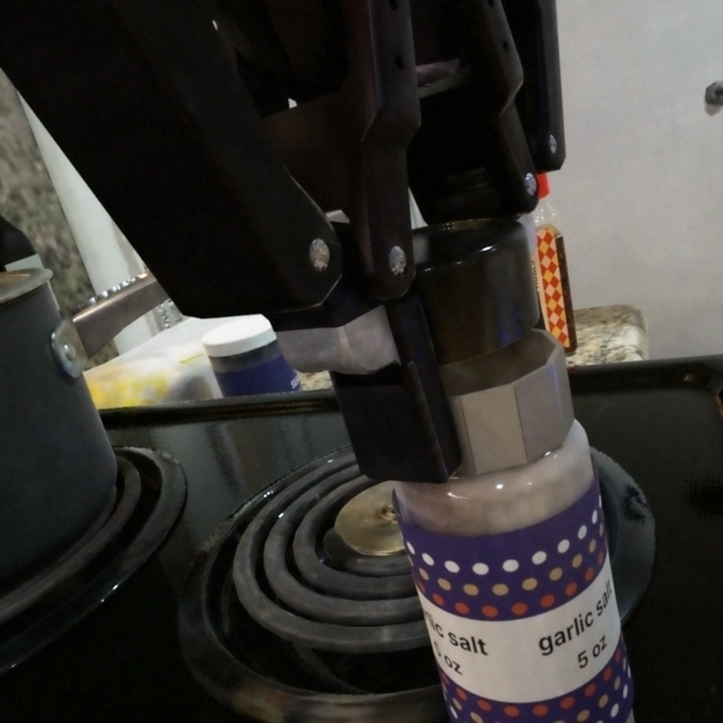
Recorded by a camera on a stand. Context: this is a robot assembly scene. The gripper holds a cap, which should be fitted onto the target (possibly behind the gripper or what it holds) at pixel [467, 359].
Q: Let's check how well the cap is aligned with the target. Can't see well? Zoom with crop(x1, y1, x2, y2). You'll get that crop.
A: crop(310, 120, 680, 490)
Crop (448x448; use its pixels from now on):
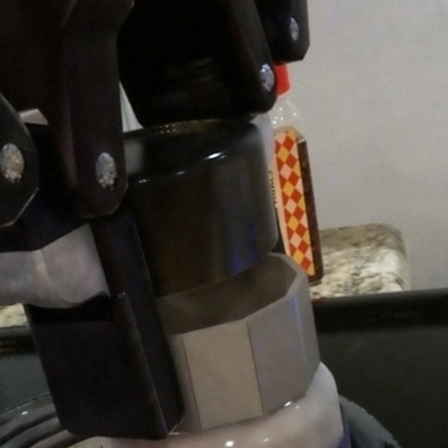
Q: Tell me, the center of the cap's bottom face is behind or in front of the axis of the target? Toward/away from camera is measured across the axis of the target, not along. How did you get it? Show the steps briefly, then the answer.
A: Lower end at [152, 260], target at [190, 289]
Gap along the axis ≈ 4.5 mm
Pushed straight on, it lands at [157, 283]
Its miss has a component of 12.6 px away from the viewer
Scale that way ≈ 1.96 px/mm
Offset = 12.6 / 1.96 = 6.4 mm
So: Behind
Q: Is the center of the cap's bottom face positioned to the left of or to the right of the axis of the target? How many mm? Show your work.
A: Lower end at [152, 260], target at [190, 289]
Gap along the axis ≈ 4.5 mm
Pushed straight on, it lands at [157, 283]
Its miss has a component of 30.9 px to the left
Scale that way ≈ 5.63 px/mm
Offset = 30.9 / 5.63 = 5.5 mm
So: 5.5 mm left
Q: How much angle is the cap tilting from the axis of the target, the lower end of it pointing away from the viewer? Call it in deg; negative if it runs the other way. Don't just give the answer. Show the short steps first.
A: Lower end at [152, 260]
20 mm back along its center line: [130, 154]
If it were straight, that would be at [129, 154]
The difference has a component of 0.4 px toward the viewer
At about 1.12 px/mm, that's 0.4 / 1.12 = 0.4 mm
Its top leans asin(0.4 / 20) = 1° that way, so its lower end points away from the viewer
So: +1
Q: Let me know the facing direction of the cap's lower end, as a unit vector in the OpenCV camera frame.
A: [0.23, 0.91, 0.34]
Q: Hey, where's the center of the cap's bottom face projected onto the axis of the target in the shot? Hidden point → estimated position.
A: [185, 265]
